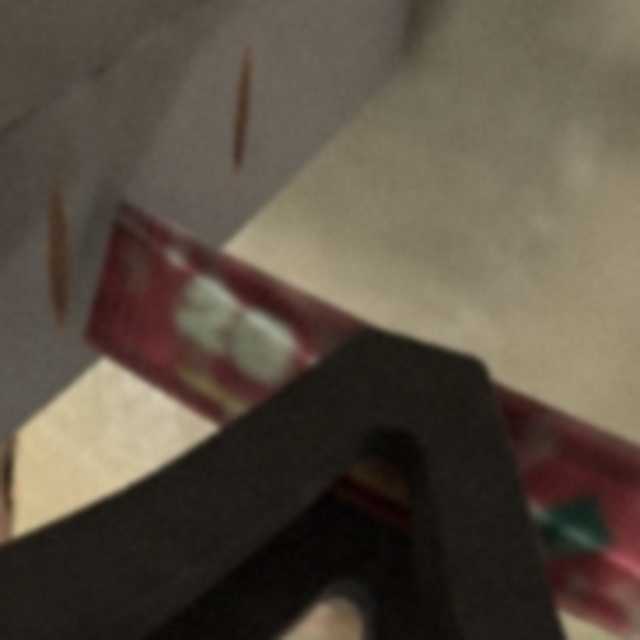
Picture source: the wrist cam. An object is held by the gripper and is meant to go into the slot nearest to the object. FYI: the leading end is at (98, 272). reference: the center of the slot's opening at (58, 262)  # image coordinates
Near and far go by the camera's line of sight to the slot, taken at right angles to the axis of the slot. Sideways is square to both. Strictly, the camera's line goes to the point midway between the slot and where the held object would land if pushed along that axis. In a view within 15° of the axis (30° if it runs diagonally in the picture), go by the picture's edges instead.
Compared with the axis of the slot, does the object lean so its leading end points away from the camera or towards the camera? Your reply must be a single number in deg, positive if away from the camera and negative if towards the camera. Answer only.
-2

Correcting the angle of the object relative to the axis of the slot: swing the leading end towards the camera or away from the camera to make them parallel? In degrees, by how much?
2° away
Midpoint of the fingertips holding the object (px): (406, 425)
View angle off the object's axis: 64°
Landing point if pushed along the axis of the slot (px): (64, 252)
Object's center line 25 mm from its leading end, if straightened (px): (257, 363)
